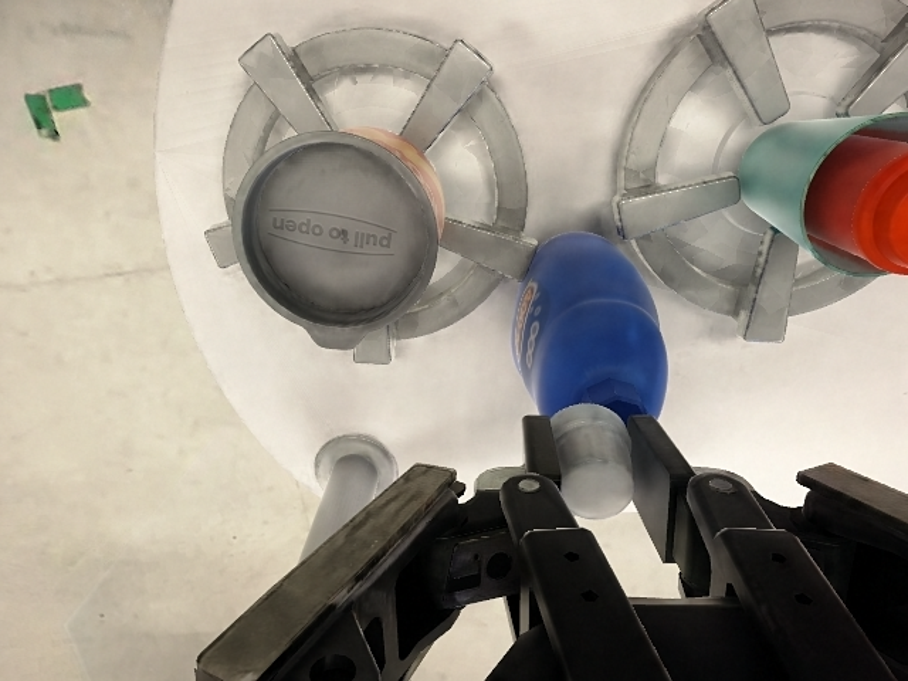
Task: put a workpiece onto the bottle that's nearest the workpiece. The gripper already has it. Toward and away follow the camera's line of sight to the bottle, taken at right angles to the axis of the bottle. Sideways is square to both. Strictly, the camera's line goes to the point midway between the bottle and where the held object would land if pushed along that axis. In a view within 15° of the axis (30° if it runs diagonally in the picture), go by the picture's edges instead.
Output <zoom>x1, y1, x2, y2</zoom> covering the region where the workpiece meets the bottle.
<zoom>450, 300, 700, 550</zoom>
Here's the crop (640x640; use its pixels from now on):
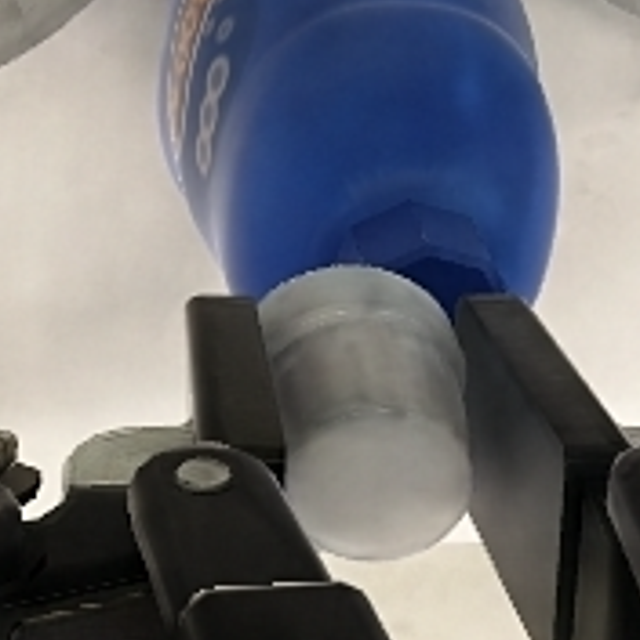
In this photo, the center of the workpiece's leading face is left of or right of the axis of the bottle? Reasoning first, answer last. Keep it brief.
Leading end at (343, 360), bottle at (429, 320)
Gap along the axis ≈ 5.0 mm
Pushed straight on, it lands at (337, 337)
Its miss has a component of 93.1 px left
Scale that way ≈ 8.93 px/mm
Offset = 93.1 / 8.93 = 10.4 mm
Answer: left
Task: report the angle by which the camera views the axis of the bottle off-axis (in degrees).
32°
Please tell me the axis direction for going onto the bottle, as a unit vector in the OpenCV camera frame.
[0.05, -0.38, 0.92]
